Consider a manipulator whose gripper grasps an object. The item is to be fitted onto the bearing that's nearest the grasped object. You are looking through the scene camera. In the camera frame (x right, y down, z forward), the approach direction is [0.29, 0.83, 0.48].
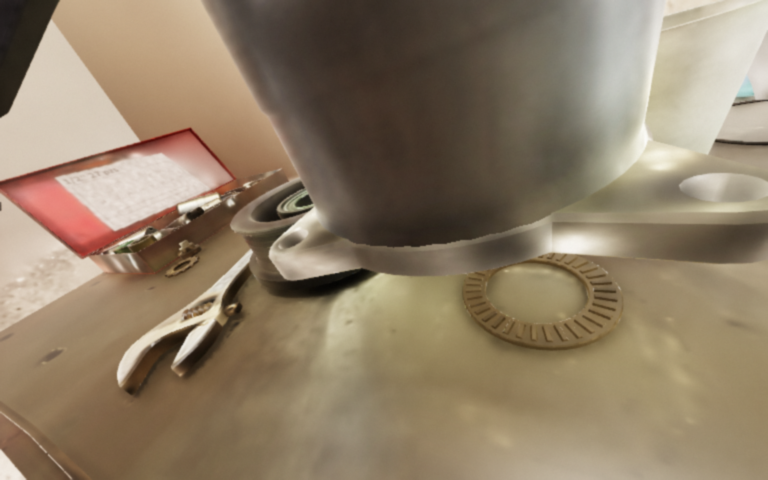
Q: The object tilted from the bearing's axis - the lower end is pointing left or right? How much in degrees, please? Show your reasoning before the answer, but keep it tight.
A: Lower end at (460, 179)
50 mm back along its center line: (433, 41)
If it were straight, that would be at (436, 40)
The difference has a component of 2.0 px left
At about 3.18 px/mm, that's 2.0 / 3.18 = 0.6 mm
Its tail end leans asin(0.6 / 50) = 1° that way, so its lower end points right
Final answer: Right, 1°
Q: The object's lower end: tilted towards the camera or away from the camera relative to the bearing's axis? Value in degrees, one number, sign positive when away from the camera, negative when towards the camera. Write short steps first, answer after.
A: If it were straight, the object would be seen about 69° from end-on
It's seen about 66° from end-on
Its tail end leans 69 - 66 = 3° towards the camera, so its lower end points away from the camera
Final answer: 3
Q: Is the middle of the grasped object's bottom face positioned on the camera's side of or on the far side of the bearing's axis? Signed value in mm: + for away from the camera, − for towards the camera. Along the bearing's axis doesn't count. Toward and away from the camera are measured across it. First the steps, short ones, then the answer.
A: Lower end at (460, 179), bearing at (532, 285)
Gap along the axis ≈ 57.7 mm
Pushed straight on, it lands at (477, 280)
Its miss has a component of 6.9 px away from the camera
Scale that way ≈ 1.36 px/mm
Offset = 6.9 / 1.36 = 5.1 mm
Final answer: 5.1
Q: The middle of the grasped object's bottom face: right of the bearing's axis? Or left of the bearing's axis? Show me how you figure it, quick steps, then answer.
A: Lower end at (460, 179), bearing at (532, 285)
Gap along the axis ≈ 57.7 mm
Pushed straight on, it lands at (477, 280)
Its miss has a component of 54.3 px left
Scale that way ≈ 2.16 px/mm
Offset = 54.3 / 2.16 = 25.1 mm
Final answer: Left
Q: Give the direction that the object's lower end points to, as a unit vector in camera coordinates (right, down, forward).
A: [0.32, 0.79, 0.52]
